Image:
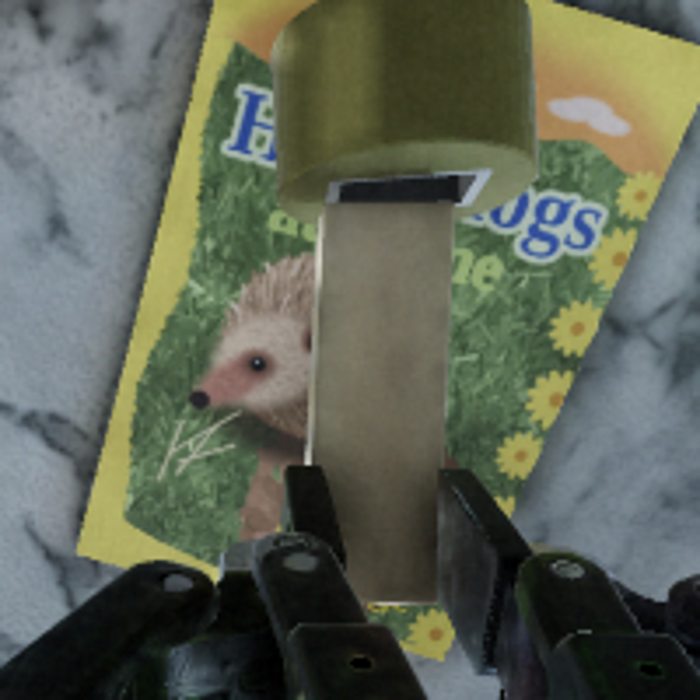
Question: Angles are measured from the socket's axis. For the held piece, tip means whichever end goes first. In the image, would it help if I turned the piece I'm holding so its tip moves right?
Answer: No

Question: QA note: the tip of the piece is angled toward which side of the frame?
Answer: Right

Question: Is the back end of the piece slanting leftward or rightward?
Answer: It slants leftward.

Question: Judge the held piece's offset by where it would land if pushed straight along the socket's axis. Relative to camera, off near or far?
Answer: Near

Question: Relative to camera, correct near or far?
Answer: Far

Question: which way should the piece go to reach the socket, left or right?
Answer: right

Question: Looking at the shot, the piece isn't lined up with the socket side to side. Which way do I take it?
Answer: Right
